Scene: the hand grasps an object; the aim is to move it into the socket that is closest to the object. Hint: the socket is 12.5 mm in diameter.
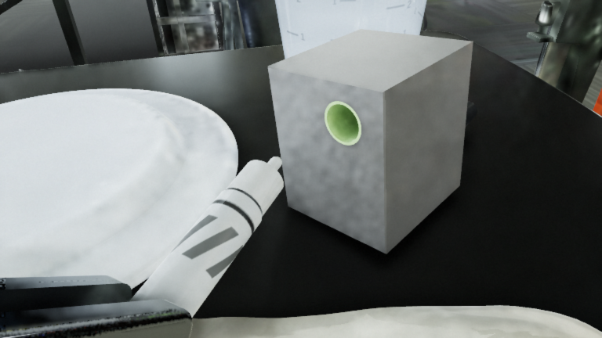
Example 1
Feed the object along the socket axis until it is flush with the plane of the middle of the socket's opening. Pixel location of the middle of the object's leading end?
(344, 120)
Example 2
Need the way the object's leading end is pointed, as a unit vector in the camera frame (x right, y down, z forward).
[0.46, -0.64, 0.62]
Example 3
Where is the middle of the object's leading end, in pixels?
(278, 158)
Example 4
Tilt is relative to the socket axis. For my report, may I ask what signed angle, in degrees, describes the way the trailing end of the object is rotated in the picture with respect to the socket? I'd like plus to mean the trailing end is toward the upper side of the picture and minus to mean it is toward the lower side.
-17°
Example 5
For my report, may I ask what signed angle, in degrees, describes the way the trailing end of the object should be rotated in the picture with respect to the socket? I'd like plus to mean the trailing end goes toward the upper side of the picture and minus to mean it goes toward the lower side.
+17°
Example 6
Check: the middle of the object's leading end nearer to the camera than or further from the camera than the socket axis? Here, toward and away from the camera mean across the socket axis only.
Nearer
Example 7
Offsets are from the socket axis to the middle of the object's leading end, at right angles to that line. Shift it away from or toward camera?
Away
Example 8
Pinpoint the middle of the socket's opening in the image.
(342, 123)
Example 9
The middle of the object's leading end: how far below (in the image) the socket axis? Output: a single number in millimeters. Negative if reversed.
0
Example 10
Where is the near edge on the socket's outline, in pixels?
(355, 116)
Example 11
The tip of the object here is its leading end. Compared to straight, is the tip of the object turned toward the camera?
No
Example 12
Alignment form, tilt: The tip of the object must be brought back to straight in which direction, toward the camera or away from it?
The tip must be brought back 6° toward the camera.
